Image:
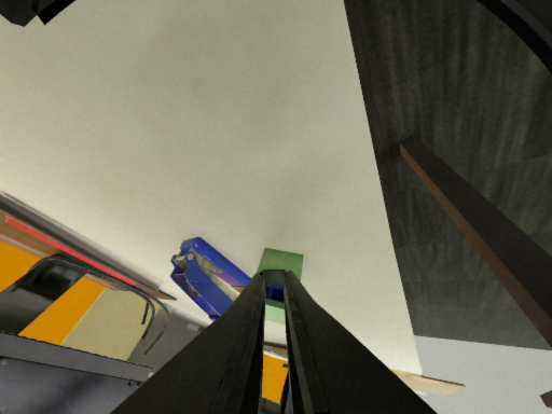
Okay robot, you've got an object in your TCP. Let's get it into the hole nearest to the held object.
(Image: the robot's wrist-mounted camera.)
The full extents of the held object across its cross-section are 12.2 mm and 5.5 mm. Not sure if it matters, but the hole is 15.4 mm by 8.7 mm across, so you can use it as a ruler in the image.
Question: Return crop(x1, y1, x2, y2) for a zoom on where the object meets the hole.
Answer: crop(220, 230, 330, 340)
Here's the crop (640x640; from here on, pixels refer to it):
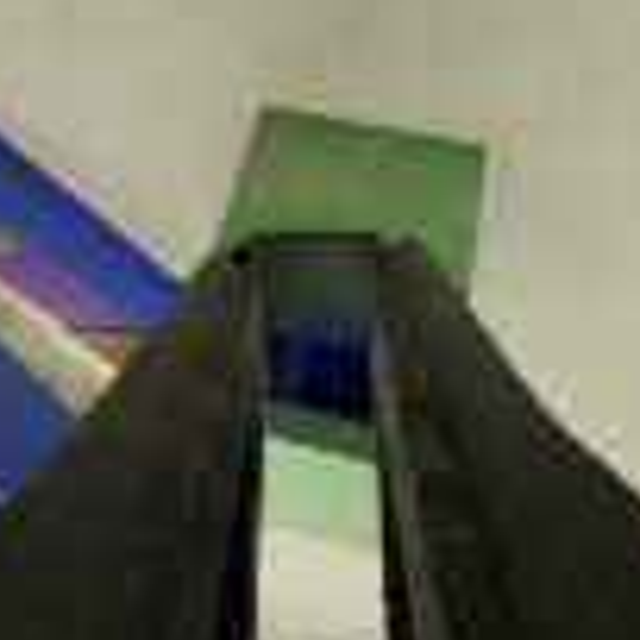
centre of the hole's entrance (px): (345, 372)
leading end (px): (320, 354)
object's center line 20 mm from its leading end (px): (317, 306)
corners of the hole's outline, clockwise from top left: (294, 323), (413, 350), (401, 426), (276, 395)
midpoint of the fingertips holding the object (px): (317, 299)
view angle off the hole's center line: 19°
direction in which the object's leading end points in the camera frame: [0.01, 0.64, 0.77]
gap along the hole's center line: 6.7 mm
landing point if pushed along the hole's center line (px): (323, 375)
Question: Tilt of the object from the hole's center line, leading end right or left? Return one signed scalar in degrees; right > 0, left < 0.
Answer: -1
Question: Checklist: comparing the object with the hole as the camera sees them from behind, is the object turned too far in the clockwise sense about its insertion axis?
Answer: No
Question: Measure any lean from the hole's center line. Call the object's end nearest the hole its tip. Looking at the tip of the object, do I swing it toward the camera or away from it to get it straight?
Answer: Toward
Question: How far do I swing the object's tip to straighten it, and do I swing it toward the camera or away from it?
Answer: 8°, toward the camera
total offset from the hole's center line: 2.8 mm
